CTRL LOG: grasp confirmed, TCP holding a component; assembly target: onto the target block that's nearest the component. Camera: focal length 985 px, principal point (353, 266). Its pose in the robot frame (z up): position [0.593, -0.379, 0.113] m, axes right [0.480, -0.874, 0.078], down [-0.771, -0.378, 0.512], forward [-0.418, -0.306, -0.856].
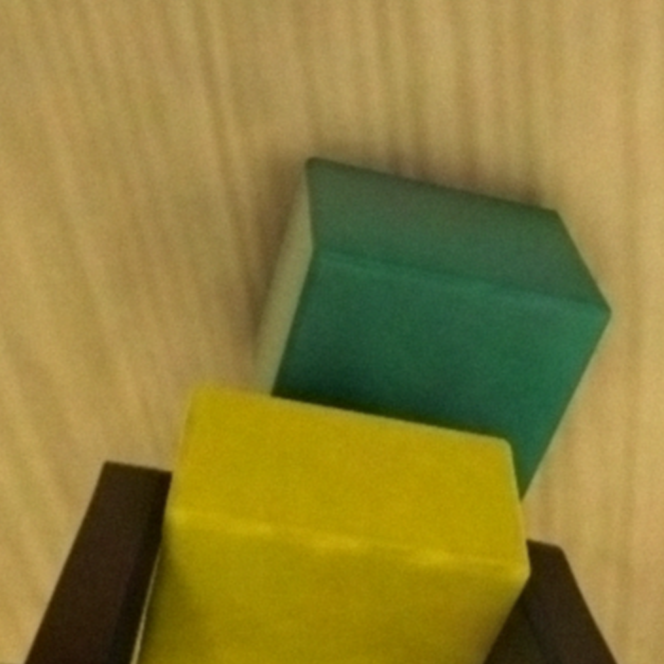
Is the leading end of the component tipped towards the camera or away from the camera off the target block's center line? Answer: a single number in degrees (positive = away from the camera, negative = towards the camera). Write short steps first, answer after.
Leading end at (326, 500)
10 mm back along its center line: (322, 578)
If it were straight, that would be at (331, 573)
The difference has a component of 4.1 px away from the camera
At about 7.11 px/mm, that's 4.1 / 7.11 = 0.6 mm
Its rear end leans asin(0.6 / 10) = 3° that way, so its leading end points towards the camera
Final answer: -3
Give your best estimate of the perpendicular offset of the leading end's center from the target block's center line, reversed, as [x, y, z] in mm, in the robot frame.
[10.1, -8.1, 0.0]
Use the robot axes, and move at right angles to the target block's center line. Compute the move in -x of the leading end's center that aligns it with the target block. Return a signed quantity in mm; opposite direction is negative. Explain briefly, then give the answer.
Move right ≈ 12.5 mm, along [0.59, -0.81, 0.00]
Move away from the camera ≈ -3.4 mm, along [-0.81, -0.59, 0.00]
x: 12.5 × 0.59 + -3.4 × -0.81 = 10.1 mm
Final answer: -10.1
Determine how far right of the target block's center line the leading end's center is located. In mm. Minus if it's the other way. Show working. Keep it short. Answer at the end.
Leading end at (326, 500), target block at (426, 398)
Gap along the axis ≈ 10.3 mm
Pushed straight on, it lands at (321, 437)
Its miss has a component of 109.3 px left
Scale that way ≈ 8.71 px/mm
Offset = 109.3 / 8.71 = 12.5 mm
Final answer: -12.5
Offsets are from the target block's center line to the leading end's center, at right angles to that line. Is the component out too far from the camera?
Yes
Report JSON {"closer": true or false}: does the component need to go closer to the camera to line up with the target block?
{"closer": true}
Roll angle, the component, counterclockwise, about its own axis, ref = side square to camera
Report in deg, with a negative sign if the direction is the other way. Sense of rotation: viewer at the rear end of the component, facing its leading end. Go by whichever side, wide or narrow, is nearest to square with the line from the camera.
-11
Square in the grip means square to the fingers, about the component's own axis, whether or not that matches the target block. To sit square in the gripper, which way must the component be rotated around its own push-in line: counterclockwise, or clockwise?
It must be rotated clockwise, by 2 degrees.
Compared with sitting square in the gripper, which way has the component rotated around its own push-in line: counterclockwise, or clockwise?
It has rotated counterclockwise, by 2 degrees.
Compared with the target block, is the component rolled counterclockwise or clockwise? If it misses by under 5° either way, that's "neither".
neither
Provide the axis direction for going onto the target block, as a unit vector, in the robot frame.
[0.00, 0.00, -1.00]
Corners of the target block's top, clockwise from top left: (314, 249), (619, 311), (517, 520), (246, 478)
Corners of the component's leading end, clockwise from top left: (194, 377), (512, 435), (435, 603), (159, 559)
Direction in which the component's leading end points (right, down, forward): [0.01, -0.57, 0.82]
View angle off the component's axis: 48°
